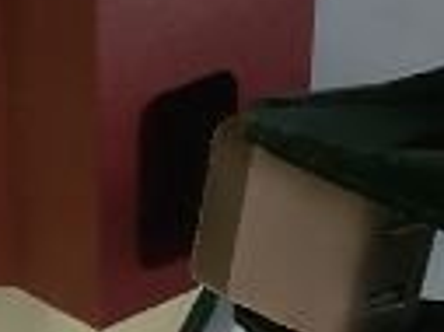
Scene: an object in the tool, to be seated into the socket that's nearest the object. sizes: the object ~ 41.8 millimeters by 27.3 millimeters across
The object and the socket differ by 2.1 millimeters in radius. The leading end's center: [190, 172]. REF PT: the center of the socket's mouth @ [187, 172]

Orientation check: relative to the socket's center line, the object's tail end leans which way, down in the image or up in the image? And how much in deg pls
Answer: 1° down
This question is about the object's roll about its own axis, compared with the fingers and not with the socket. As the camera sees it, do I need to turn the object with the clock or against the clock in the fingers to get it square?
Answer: against
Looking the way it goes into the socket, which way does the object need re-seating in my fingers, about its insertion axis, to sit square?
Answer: Counterclockwise
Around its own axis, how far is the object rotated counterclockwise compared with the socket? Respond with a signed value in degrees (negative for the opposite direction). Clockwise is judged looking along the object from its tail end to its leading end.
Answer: -9
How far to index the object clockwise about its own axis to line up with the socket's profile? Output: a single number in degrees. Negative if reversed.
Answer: -9
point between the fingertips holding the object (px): [235, 231]
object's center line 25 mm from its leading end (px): [267, 205]
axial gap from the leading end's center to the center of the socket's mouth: 1.1 mm
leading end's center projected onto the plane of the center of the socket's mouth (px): [187, 171]
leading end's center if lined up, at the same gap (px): [190, 173]
